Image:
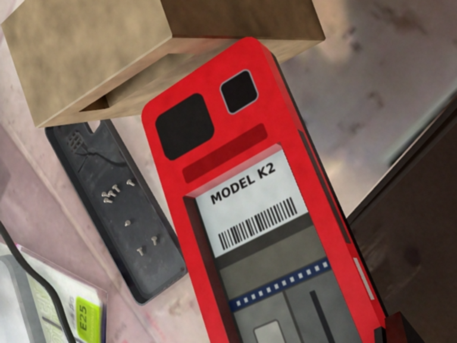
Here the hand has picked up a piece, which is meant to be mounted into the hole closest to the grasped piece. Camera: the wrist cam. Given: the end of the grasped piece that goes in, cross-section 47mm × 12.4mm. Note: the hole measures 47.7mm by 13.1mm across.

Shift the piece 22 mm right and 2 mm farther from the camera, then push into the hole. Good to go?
No. That move goes the wrong way. Swing the piece's tail end 18.4° farther from the camera, pivoting on its leading end. Twist it 14.2° counterclockwise, as seen from its tail end. Move the piece 22 mm left and 2 mm farther from the camera. Then slide it straight in.
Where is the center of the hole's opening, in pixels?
(134, 84)
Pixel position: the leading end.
(203, 77)
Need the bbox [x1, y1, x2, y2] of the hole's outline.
[78, 53, 197, 112]
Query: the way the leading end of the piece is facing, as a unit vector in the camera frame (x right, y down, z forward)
[-0.32, -0.88, 0.36]
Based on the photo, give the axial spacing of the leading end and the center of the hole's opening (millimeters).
6 mm
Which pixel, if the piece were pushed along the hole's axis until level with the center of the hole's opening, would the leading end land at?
(197, 60)
